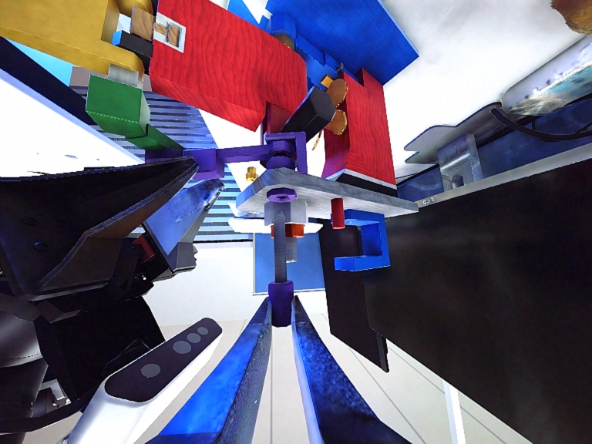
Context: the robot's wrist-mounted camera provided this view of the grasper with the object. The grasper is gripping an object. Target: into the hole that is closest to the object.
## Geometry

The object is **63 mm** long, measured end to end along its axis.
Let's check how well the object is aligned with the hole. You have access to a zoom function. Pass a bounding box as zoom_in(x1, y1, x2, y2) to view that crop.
zoom_in(240, 180, 350, 290)
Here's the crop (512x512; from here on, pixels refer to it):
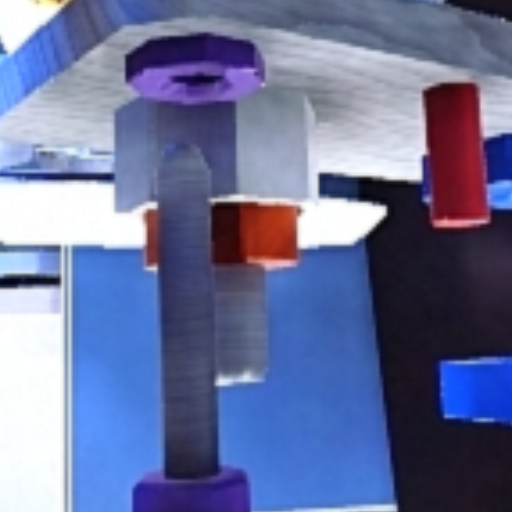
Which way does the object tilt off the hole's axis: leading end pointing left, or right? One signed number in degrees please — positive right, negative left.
-1
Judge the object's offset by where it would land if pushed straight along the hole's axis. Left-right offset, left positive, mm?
2.2 mm
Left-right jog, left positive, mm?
-2.2 mm
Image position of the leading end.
(181, 144)
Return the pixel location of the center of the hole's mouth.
(196, 85)
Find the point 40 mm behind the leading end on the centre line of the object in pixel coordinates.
(191, 463)
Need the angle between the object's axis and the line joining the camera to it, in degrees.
78 degrees
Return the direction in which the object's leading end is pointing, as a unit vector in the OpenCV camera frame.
[-0.05, -0.99, 0.15]
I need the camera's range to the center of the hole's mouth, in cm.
11.5 cm
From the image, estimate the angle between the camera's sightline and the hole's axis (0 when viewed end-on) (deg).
73 degrees
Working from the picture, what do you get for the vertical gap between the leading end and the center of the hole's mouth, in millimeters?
9.3 mm
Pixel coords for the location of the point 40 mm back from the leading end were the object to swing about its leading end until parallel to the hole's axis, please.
(188, 463)
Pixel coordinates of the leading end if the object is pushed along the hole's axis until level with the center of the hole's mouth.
(179, 75)
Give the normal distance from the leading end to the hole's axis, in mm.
5.1 mm
